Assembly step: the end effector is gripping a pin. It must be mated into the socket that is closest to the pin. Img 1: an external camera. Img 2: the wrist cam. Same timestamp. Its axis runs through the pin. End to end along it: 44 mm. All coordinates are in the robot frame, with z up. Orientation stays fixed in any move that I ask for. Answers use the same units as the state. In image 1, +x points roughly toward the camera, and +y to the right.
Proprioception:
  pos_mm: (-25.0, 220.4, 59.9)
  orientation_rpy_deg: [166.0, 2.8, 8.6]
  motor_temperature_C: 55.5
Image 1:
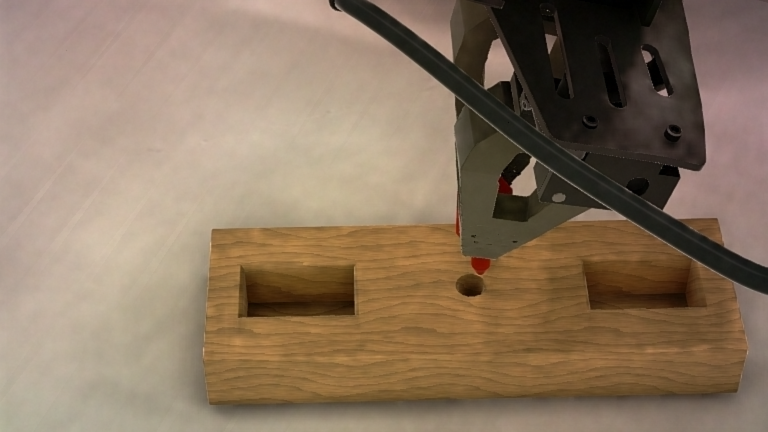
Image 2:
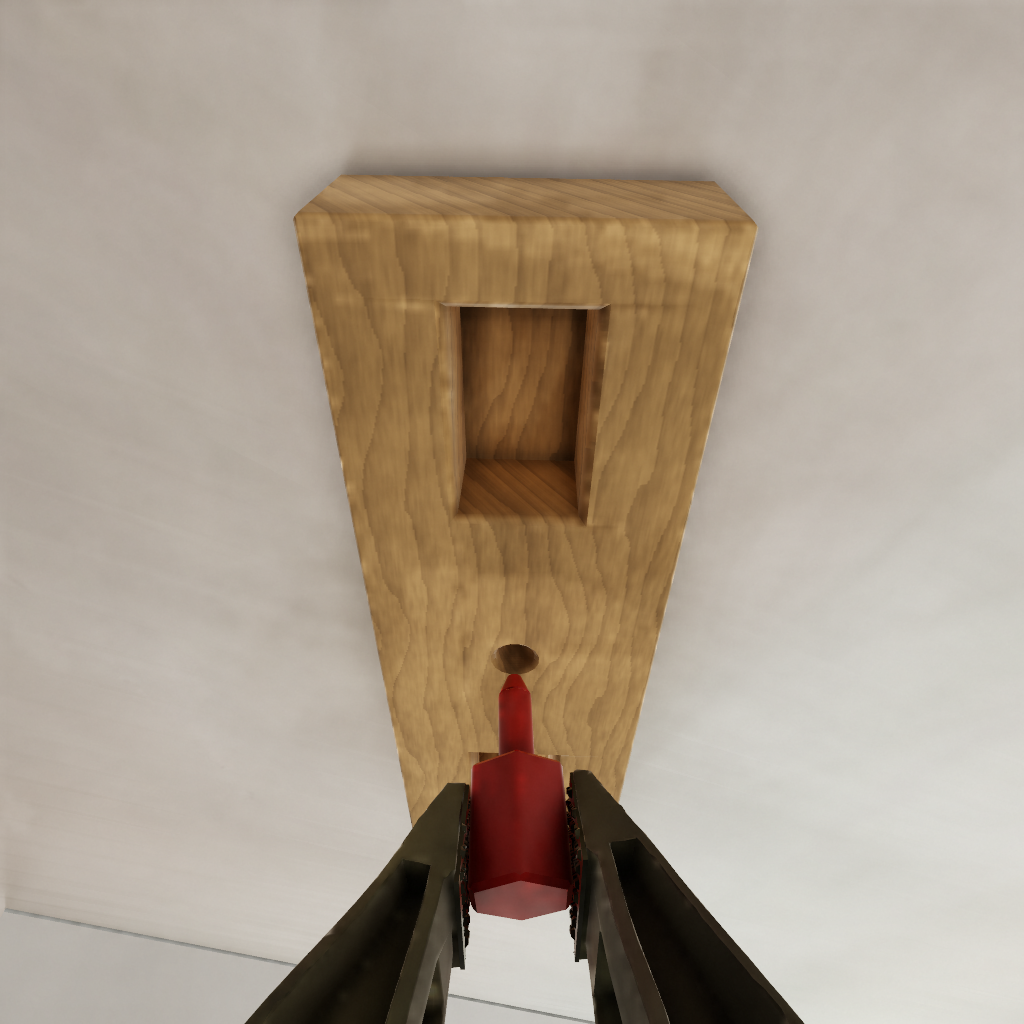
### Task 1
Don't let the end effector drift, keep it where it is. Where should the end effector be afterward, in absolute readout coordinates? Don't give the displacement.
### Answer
(-25.0, 220.4, 59.9)

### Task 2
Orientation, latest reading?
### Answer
[166.0, 2.8, 8.6]

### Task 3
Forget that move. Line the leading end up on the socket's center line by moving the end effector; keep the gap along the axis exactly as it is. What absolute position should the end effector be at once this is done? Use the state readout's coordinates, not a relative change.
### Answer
(-24.6, 217.3, 59.9)
